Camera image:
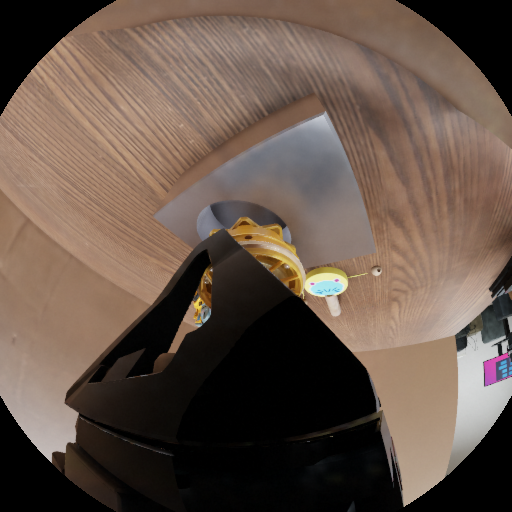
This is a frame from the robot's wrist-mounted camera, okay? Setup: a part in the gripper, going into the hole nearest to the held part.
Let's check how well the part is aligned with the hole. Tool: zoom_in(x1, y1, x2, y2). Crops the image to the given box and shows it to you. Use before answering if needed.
zoom_in(160, 110, 340, 290)
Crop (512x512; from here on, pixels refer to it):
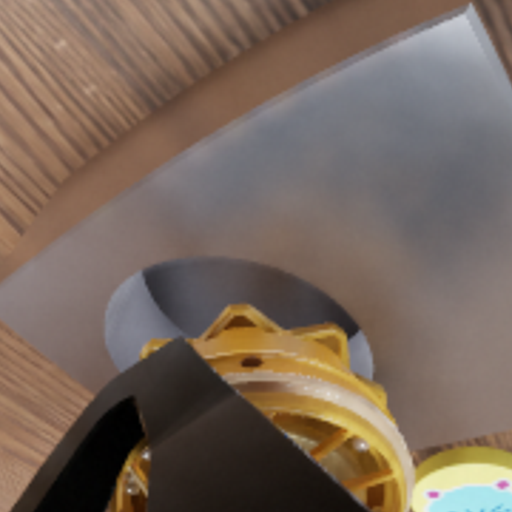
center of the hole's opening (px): (233, 363)
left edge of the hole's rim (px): (102, 332)
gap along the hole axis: 8.7 mm
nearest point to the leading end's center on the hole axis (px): (224, 399)
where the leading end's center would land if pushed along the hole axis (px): (259, 383)

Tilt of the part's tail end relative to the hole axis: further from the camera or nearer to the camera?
nearer

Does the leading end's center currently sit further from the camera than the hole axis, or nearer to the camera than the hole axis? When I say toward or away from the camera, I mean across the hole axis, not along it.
further

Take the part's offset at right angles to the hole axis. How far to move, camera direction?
4.4 mm toward the camera.

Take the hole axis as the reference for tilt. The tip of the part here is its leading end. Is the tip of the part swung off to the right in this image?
No.
